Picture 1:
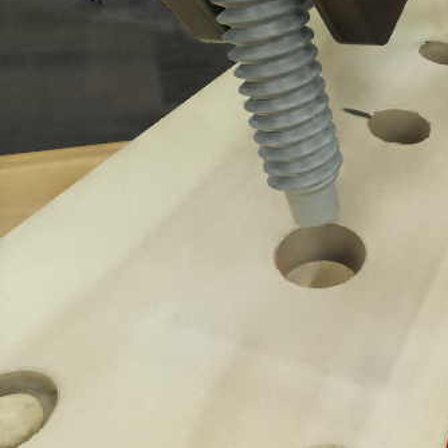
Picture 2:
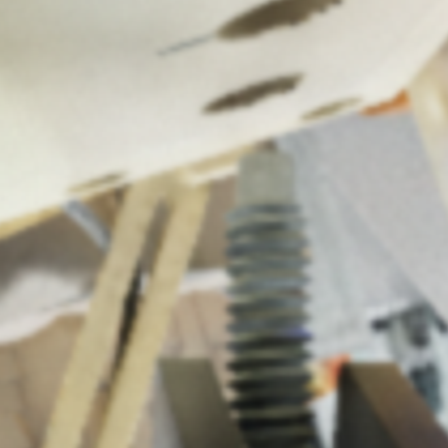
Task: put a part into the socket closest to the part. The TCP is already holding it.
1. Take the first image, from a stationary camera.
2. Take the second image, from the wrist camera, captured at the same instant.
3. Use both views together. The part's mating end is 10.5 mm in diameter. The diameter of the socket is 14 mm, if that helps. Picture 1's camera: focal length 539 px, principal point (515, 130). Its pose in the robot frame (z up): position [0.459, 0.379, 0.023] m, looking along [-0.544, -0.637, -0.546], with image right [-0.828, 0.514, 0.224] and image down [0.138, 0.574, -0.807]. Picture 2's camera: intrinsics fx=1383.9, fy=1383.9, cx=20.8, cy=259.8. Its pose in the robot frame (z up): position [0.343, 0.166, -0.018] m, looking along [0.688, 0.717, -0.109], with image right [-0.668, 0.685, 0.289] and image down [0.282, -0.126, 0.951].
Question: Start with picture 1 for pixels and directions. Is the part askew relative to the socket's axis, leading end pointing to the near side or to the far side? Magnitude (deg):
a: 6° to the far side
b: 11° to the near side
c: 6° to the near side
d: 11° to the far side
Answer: b
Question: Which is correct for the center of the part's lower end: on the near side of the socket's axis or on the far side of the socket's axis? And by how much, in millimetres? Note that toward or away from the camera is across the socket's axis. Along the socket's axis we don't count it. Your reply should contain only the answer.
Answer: 0.5 mm to the far side
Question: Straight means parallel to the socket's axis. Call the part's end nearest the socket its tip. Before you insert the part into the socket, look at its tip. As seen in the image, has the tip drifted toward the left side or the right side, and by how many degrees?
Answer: The right side, 14 degrees
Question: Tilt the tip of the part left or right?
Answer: Left
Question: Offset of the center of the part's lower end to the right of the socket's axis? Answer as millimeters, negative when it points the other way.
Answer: -0.8
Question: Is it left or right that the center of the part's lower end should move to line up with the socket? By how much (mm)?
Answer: 0.8 mm right
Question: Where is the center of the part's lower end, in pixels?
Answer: (318, 214)
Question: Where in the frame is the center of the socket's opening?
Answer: (322, 252)
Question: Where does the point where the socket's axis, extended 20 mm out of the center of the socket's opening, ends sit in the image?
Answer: (325, 157)
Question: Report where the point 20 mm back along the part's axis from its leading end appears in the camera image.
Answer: (286, 97)
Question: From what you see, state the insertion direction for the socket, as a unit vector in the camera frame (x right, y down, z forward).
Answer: [-0.22, 0.81, 0.55]
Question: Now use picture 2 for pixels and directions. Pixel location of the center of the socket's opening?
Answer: (253, 95)
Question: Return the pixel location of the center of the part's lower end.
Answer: (265, 156)
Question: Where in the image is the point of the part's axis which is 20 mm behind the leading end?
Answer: (269, 310)
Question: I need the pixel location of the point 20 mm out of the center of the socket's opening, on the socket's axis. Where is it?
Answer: (301, 241)
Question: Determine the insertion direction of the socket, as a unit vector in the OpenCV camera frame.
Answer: [-0.29, -0.95, 0.11]
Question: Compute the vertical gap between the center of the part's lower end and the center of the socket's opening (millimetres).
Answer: 8.1
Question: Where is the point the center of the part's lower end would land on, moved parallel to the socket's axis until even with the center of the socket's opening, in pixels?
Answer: (246, 97)
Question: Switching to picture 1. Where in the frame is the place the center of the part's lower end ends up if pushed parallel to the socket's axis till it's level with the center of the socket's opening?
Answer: (316, 250)
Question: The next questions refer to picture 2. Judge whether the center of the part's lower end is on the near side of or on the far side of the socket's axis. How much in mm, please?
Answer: 0.2 mm to the near side
